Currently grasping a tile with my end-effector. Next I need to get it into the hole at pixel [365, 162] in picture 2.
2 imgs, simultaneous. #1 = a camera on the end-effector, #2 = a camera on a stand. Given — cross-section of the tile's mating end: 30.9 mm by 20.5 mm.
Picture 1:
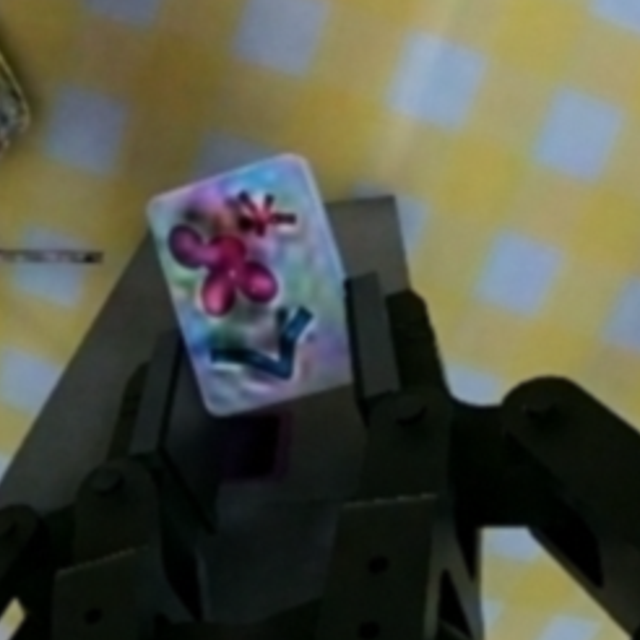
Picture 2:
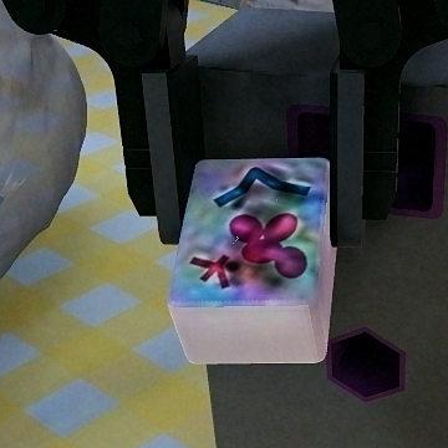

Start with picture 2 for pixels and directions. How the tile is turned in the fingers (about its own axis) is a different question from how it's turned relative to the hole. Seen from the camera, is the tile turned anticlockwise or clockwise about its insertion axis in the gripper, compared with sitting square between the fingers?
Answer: Anticlockwise
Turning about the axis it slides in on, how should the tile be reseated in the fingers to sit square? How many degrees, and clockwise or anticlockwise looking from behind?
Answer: 3 degrees clockwise
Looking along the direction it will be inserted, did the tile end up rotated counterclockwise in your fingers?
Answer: Yes
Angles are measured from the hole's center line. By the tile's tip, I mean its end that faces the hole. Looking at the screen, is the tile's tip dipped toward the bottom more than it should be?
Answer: No
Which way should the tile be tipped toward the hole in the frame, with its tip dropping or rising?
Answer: dropping
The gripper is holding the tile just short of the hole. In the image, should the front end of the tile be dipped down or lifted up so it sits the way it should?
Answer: down
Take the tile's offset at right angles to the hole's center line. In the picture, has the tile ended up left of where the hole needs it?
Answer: Yes
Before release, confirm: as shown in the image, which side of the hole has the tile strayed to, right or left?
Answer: Left
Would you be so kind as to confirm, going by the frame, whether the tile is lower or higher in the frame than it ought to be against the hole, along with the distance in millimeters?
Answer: Lower, 5.1 mm
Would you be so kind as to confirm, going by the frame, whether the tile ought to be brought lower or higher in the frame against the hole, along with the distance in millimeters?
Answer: Higher, 5.1 mm
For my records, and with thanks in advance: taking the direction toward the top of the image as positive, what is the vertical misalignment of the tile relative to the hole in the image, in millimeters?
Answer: -5.1 mm
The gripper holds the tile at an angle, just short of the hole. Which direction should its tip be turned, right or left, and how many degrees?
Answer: Right, 11 degrees
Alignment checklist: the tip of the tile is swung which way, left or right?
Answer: left
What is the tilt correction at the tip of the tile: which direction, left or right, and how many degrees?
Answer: Right, 11°
